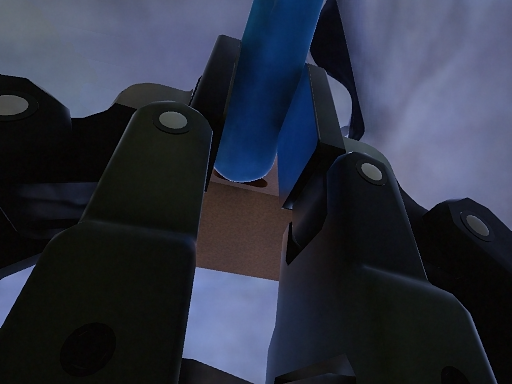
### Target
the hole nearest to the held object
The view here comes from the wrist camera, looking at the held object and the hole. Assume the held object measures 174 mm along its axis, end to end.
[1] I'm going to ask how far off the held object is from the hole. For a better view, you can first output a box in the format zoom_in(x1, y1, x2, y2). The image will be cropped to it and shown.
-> zoom_in(60, 20, 350, 310)
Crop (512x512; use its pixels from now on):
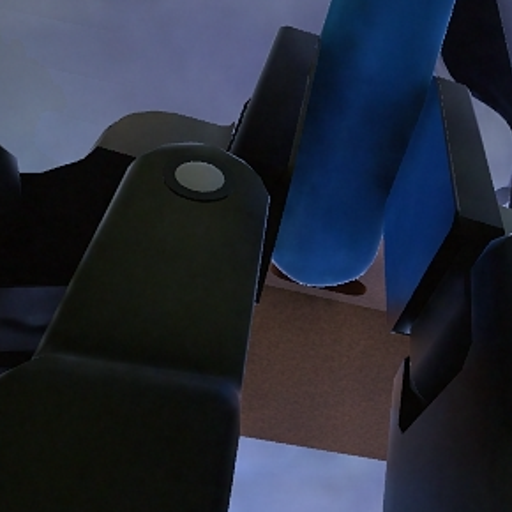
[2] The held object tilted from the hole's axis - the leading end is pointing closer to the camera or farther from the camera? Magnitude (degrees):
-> Farther, 15°
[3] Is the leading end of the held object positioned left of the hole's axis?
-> Yes
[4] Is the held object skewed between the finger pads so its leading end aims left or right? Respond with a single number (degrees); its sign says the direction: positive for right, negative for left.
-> +2
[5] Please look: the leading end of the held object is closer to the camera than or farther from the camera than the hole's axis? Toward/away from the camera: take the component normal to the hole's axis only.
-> Closer
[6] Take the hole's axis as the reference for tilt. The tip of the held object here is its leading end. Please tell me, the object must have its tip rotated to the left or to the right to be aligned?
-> To the right.
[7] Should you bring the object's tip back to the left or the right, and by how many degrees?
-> The right, 2°
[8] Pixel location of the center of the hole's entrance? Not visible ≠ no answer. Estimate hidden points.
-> (319, 278)
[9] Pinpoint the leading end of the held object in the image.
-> (307, 281)
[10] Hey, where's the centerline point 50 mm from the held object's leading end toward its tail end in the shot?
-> (380, 41)
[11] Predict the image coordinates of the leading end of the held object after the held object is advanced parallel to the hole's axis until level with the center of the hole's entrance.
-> (301, 303)
